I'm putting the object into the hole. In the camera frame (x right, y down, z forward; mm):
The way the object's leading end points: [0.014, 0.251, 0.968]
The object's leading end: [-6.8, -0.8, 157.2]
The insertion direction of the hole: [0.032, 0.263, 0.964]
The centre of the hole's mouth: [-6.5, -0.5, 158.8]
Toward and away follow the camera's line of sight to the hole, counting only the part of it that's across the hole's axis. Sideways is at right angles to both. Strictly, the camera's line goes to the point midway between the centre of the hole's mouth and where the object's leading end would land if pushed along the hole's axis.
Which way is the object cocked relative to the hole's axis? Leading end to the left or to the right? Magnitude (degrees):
1 deg left
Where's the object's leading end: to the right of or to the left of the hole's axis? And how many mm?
0.3 mm left
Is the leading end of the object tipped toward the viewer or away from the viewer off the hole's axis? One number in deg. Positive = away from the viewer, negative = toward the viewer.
1
